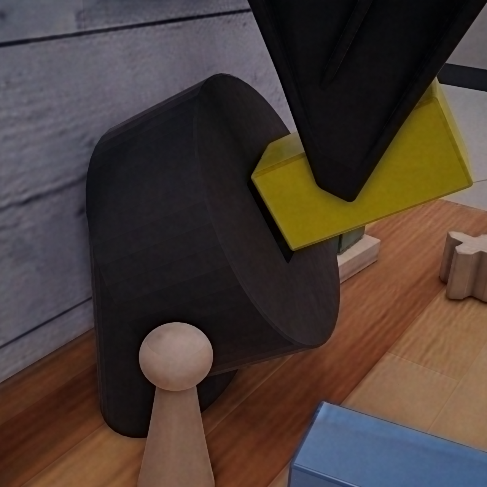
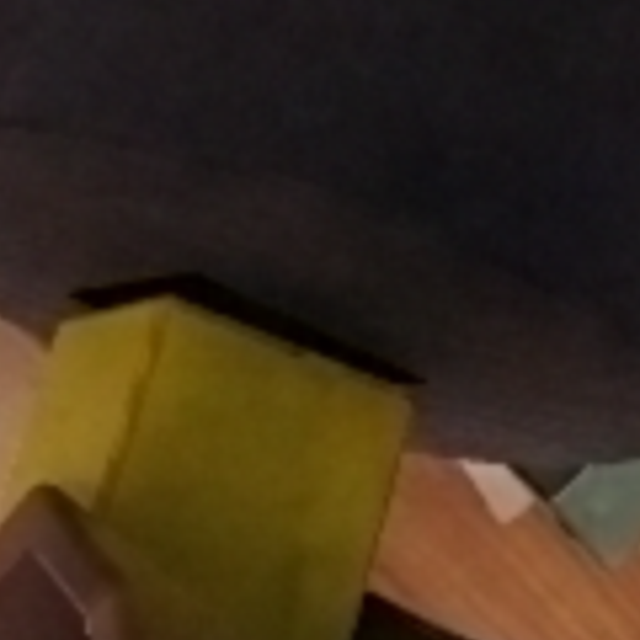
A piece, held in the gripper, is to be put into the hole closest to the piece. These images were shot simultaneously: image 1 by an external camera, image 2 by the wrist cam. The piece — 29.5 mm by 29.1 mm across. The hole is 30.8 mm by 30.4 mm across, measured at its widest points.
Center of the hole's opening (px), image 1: (278, 207)
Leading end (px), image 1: (278, 196)
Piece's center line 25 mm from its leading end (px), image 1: (346, 169)
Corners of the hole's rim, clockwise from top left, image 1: (269, 154), (306, 227), (287, 265), (246, 183)
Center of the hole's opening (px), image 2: (239, 337)
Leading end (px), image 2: (230, 353)
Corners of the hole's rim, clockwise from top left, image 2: (63, 293), (195, 271), (433, 383), (271, 385)
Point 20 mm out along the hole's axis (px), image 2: (182, 513)
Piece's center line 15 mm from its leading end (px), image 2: (188, 491)
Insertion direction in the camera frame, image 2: [0.32, -0.88, 0.35]
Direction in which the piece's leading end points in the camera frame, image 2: [0.30, -0.89, 0.35]
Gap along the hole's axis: 3.0 mm
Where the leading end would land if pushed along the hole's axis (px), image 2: (239, 326)
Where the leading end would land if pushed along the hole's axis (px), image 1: (271, 199)
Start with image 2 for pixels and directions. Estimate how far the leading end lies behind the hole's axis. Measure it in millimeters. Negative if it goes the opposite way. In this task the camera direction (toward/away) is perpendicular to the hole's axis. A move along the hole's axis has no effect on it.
-5.1
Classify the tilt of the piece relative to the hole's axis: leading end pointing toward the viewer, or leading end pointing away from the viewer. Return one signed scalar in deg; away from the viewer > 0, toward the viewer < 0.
0
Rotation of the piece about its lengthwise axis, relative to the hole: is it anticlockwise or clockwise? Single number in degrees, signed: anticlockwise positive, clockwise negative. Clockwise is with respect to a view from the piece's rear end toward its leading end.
+5
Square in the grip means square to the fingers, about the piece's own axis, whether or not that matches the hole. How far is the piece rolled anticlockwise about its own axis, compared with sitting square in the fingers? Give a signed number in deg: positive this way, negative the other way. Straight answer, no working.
+1
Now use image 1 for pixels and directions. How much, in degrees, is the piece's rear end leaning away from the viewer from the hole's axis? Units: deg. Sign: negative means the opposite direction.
+1
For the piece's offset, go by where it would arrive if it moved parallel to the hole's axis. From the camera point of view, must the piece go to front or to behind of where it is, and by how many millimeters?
To behind, 3.9 mm
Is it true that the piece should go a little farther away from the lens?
Yes
